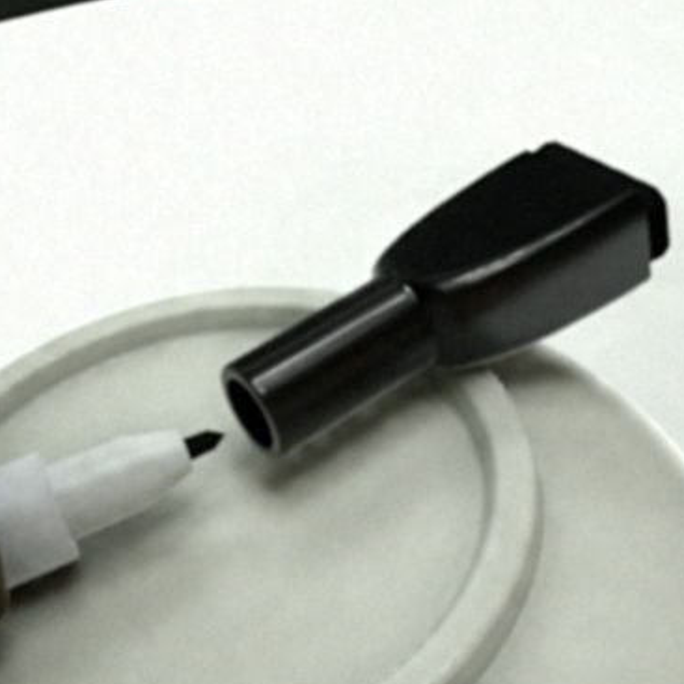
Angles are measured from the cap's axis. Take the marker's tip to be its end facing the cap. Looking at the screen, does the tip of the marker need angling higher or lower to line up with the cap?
Higher
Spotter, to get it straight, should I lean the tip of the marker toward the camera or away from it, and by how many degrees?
Away from the camera, 12°
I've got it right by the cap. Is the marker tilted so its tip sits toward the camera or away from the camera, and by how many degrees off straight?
Tip toward the camera, 12°
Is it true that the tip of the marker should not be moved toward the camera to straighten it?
Yes
